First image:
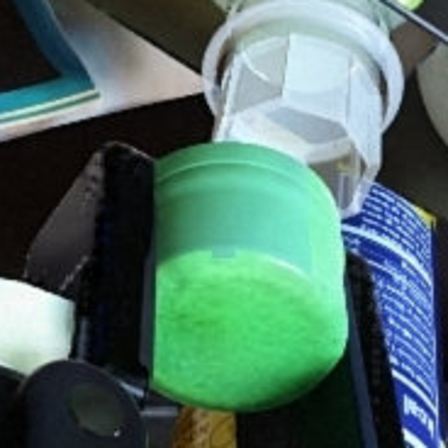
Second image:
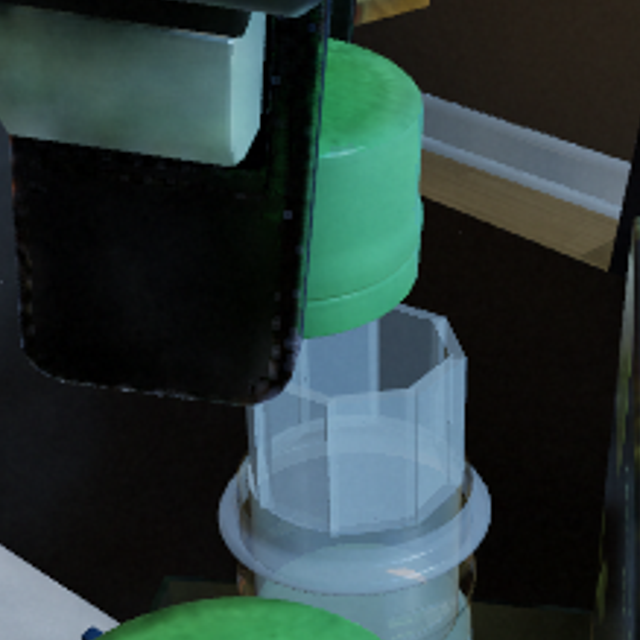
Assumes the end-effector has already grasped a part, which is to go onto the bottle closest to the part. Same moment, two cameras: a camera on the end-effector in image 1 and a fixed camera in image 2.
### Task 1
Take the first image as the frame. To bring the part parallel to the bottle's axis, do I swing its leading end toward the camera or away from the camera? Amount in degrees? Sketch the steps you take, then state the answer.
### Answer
If it were straight, the part would be seen about 43° from end-on
It's seen about 42° from end-on
Its rear end leans 43 - 42 = 1° toward the camera, so its leading end points away from the camera
Final answer: 1° toward

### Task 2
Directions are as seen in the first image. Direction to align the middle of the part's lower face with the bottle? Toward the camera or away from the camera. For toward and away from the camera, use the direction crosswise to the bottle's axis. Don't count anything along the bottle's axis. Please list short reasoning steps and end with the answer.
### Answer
The first image: leading end at [228, 226], bottle at [291, 167]
The second image: leading end at [277, 261], bottle at [352, 347]
Let g be the gap along the axis, d the offset away from the first image's camera, and s the offset to the right in the first image
s ≈ -6.3 mm
In the first image it looks 7.9 mm out along the axis: 0.63 g + 0.77 d + 0.03 s = 7.9
In the second image it looks 8.0 mm out along the axis: 0.88 g - 0.16 d - 0.46 s = 8.0
Solving: g = 6.7 mm, d = 5.0 mm
Final answer: toward

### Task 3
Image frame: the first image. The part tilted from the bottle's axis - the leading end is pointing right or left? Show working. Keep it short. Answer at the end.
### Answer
Leading end at [228, 226]
10 mm back along its center line: [229, 288]
If it were straight, that would be at [218, 287]
The difference has a component of 10.4 px right
At about 9.06 px/mm, that's 10.4 / 9.06 = 1.1 mm
Its rear end leans asin(1.1 / 10) = 6° that way, so its leading end points left
Final answer: left

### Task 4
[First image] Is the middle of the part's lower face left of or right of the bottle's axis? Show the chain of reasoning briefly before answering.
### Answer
Leading end at [228, 226], bottle at [291, 167]
Gap along the axis ≈ 6.7 mm
Pushed straight on, it lands at [235, 189]
Its miss has a component of 52.6 px left
Scale that way ≈ 8.31 px/mm
Offset = 52.6 / 8.31 = 6.3 mm
Final answer: left
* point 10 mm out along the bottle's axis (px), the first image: [285, 223]
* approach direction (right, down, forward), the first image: [0.19, -0.52, 0.83]
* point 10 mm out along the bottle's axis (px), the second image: [350, 248]
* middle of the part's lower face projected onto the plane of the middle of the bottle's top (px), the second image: [280, 326]

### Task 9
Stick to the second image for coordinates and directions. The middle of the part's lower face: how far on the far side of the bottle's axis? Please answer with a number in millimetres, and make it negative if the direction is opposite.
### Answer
+4.5

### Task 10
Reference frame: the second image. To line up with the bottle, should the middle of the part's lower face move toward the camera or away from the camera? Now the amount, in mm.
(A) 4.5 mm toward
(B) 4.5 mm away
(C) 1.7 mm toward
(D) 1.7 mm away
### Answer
A
